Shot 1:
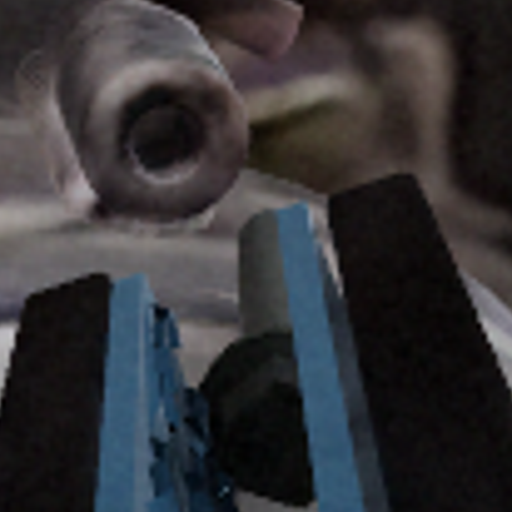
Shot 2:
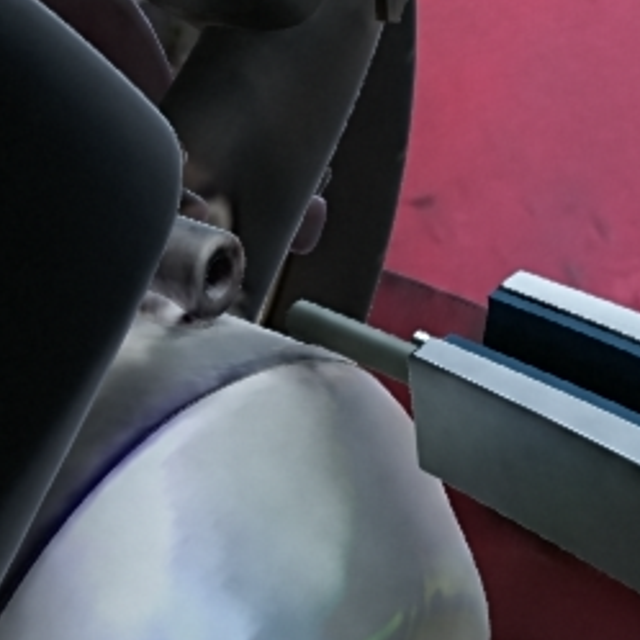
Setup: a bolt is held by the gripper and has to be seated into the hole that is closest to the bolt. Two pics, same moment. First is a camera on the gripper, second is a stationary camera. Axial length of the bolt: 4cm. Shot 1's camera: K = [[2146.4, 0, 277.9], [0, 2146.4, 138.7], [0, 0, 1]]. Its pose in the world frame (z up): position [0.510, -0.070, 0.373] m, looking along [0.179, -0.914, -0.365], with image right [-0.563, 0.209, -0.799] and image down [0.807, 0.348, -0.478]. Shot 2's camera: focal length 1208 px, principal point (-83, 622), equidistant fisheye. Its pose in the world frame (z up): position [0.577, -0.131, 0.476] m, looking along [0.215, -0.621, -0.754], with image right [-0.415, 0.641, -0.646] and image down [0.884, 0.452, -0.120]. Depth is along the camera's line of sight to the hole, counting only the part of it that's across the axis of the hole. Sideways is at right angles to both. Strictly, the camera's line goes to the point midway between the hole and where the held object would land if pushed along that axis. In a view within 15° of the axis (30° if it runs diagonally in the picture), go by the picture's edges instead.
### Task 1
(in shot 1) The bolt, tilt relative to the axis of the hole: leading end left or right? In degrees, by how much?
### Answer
8° right

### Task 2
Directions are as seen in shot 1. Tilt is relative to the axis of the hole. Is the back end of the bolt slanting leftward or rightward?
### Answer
It slants leftward.

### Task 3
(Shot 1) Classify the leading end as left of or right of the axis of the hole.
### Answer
right

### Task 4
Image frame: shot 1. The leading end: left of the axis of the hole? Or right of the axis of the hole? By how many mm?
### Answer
4.4 mm right

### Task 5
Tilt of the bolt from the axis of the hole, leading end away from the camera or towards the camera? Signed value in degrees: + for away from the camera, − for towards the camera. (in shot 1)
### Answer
8

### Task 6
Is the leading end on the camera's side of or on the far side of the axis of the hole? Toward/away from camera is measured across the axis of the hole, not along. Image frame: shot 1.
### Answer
far side

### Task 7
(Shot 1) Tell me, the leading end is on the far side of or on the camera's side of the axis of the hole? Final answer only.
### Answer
far side
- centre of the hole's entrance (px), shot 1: (166, 143)
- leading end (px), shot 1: (273, 241)
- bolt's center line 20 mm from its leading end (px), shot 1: (280, 331)
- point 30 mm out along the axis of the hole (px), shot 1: (232, 290)
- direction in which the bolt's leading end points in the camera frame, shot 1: [-0.03, -0.28, 0.96]
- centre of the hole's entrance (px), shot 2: (219, 277)
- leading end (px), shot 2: (296, 316)
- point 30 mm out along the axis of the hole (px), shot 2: (379, 339)
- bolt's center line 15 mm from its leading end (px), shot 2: (365, 345)
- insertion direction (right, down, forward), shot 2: [-0.64, -0.45, 0.62]
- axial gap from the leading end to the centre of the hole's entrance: 10.9 mm
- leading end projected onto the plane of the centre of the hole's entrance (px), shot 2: (242, 296)
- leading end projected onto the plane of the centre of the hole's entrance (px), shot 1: (247, 191)

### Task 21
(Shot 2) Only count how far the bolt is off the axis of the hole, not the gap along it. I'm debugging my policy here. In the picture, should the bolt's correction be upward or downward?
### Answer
Upward

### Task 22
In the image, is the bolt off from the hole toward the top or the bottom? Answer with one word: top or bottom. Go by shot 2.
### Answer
bottom
